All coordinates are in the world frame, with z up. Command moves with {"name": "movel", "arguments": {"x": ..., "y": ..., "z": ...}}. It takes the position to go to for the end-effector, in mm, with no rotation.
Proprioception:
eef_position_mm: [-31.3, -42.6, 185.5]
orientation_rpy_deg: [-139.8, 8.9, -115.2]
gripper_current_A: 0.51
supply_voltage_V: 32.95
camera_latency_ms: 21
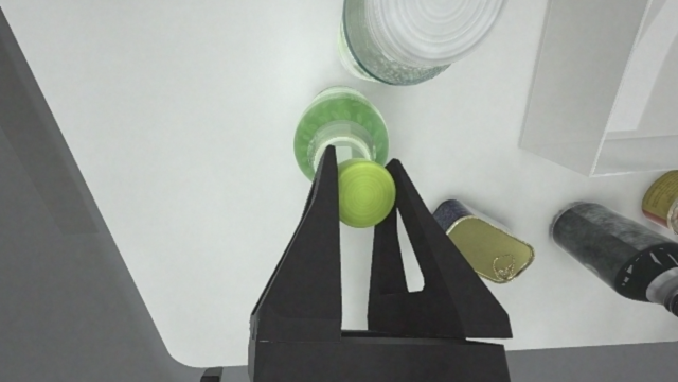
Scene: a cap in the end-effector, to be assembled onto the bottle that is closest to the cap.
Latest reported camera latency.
21 ms
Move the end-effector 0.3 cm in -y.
{"name": "movel", "arguments": {"x": -31.3, "y": -45.6, "z": 185.5}}
